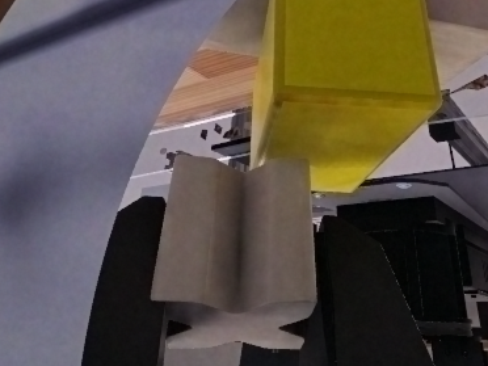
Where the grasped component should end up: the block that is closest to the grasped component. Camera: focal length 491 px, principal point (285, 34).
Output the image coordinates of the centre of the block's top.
(324, 157)
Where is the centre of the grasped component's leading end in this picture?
(243, 190)
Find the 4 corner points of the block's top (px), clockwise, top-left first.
(274, 96), (446, 107), (354, 194), (248, 189)
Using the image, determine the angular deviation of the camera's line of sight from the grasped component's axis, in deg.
61°
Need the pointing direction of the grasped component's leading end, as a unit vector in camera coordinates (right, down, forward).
[-0.01, -0.69, 0.73]
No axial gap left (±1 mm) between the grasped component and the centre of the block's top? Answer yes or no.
No
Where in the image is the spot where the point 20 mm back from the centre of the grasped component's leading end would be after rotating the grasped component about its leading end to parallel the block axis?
(237, 305)
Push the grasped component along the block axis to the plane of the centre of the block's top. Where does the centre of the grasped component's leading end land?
(245, 151)
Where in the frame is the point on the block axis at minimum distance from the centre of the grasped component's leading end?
(325, 195)
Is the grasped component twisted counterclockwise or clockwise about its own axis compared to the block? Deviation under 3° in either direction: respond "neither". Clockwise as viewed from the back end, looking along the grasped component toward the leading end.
Counterclockwise
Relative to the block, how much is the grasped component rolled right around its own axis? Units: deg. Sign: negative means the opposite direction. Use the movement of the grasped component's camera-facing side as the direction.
-4
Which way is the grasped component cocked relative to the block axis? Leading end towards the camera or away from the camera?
Away
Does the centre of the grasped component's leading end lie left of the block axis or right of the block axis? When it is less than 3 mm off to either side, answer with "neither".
Left
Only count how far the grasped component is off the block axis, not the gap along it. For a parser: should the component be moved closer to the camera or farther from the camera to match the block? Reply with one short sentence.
It should be moved farther from the camera.
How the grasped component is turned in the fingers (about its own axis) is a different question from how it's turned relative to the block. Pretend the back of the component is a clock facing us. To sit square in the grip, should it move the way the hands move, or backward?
It should move the way the hands move, 5°.
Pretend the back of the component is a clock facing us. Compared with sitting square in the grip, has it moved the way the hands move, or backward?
It has moved backward, 5°.
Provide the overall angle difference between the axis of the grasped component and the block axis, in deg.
16°
